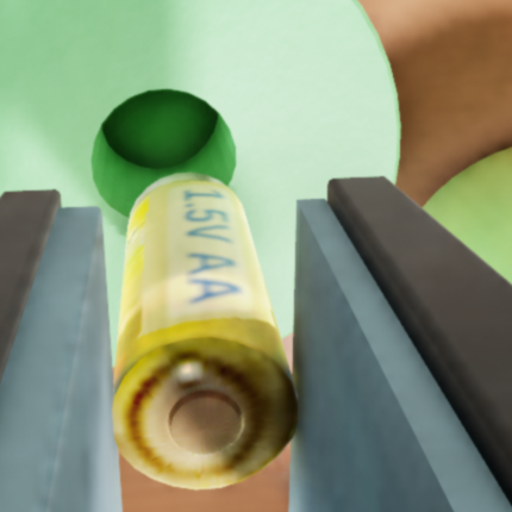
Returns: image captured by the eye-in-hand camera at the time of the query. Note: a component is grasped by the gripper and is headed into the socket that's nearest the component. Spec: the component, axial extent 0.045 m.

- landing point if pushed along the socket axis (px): [186, 224]
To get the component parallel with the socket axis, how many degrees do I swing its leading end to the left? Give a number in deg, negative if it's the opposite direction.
1
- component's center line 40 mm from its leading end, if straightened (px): [211, 386]
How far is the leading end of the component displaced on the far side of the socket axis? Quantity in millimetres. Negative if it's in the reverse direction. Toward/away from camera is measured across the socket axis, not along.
8.0
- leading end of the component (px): [187, 228]
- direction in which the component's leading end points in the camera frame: [0.00, -0.41, 0.91]
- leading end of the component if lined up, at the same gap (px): [164, 165]
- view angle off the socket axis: 14°
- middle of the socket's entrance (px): [163, 162]
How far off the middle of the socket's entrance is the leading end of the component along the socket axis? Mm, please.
Hard to tell when looking along the axis: about 0 to 11 mm. A look from the side would help.
